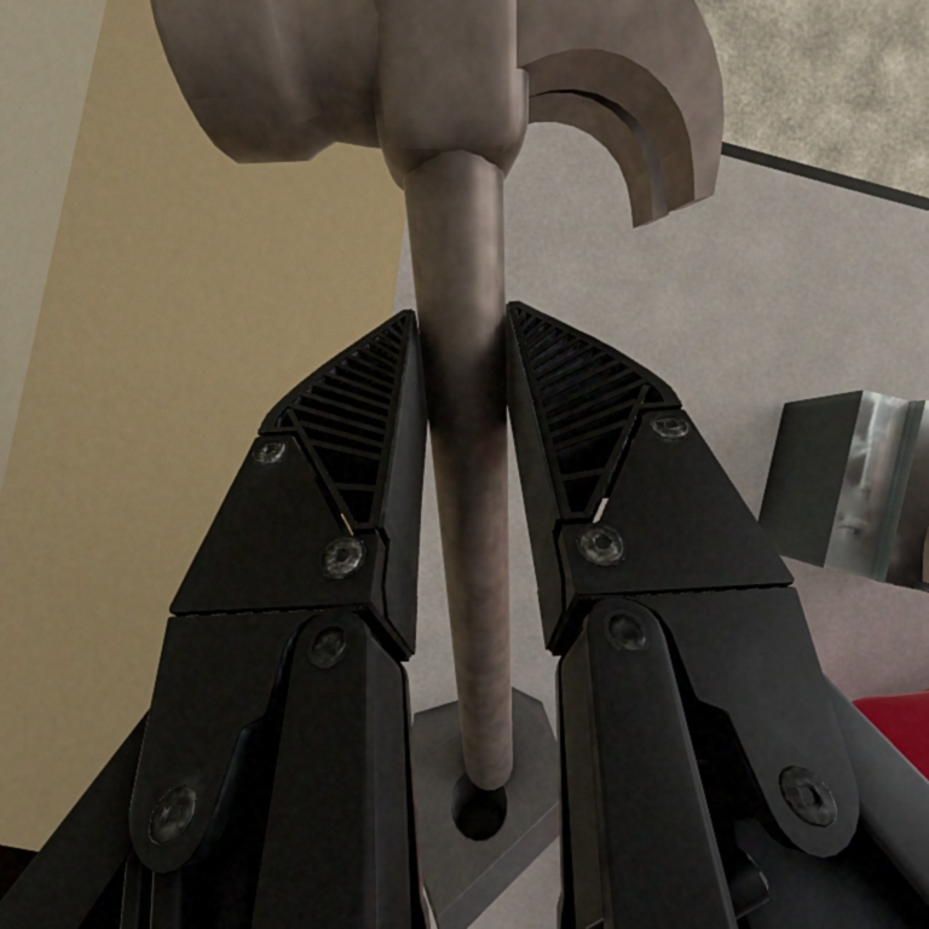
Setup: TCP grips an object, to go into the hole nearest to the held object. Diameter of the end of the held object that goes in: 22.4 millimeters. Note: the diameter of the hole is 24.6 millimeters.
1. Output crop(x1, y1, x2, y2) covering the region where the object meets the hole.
crop(380, 620, 640, 880)
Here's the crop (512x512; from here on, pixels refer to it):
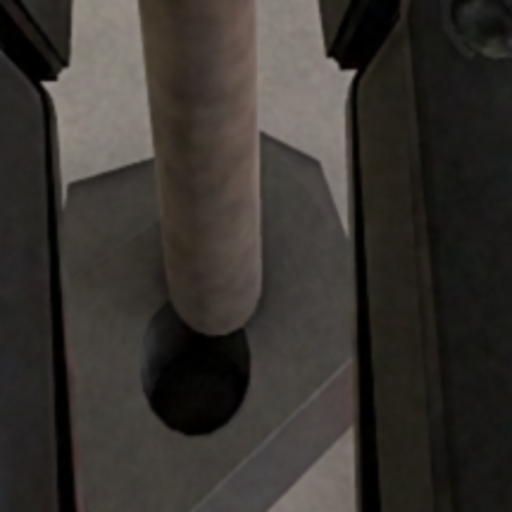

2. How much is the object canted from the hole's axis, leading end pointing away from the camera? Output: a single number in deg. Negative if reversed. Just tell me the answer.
1

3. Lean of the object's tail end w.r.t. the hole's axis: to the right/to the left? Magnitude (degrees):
1° right

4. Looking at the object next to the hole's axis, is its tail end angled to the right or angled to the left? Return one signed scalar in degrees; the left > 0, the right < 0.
-1

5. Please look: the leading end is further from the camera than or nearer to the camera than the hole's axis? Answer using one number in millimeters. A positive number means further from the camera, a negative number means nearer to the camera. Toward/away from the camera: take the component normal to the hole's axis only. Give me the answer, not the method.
14.3
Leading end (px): x=213, y=276
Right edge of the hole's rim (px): x=250, y=350
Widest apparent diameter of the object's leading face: 112 px
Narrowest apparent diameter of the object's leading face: 93 px
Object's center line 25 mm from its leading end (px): x=209, y=210
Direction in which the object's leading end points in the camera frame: [0.06, 0.92, 0.39]
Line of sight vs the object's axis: 27°

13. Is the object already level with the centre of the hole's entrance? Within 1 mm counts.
Yes
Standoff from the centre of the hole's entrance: 0.7 mm
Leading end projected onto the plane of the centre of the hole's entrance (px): x=214, y=278
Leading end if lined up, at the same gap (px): x=194, y=356
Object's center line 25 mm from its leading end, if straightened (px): x=207, y=208
